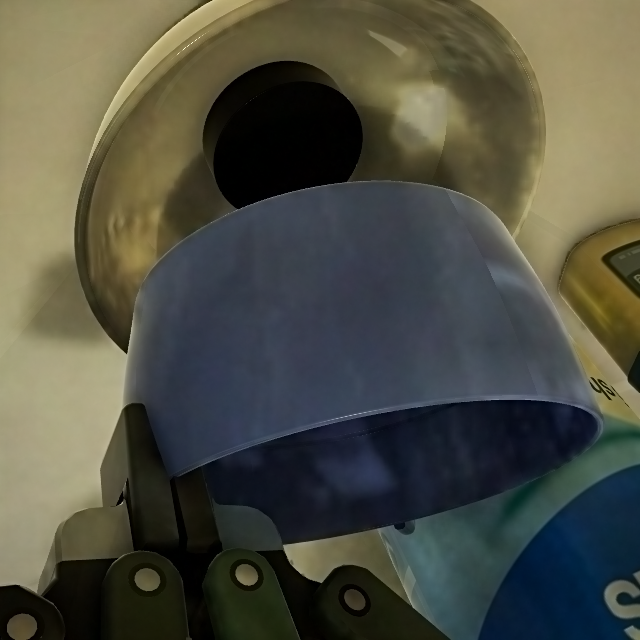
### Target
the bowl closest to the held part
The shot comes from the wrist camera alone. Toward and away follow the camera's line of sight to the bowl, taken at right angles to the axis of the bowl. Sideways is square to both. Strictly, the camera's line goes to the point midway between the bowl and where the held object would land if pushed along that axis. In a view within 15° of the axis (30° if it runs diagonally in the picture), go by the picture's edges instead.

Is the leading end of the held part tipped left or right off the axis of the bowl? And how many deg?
15° right

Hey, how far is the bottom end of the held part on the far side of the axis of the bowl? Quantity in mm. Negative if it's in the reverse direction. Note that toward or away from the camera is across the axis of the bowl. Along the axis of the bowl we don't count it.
-8.6

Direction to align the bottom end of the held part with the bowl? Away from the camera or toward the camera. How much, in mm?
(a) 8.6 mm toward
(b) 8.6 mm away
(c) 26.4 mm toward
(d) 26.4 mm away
b

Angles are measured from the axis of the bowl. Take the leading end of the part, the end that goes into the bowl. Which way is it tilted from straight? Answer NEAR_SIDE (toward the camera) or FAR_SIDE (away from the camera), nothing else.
NEAR_SIDE

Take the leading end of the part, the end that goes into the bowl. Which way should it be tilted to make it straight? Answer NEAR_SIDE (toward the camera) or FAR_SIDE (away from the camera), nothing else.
FAR_SIDE

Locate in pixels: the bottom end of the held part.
[324, 291]

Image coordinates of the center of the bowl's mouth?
[329, 228]

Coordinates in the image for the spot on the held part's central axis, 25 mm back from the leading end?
[344, 381]

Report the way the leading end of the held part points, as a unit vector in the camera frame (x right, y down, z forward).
[-0.19, -0.88, 0.44]

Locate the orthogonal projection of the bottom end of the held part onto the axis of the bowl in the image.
[367, 292]

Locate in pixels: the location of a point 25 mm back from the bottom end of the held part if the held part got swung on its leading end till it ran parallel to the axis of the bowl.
[362, 361]

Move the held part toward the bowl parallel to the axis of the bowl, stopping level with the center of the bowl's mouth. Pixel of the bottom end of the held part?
[289, 226]
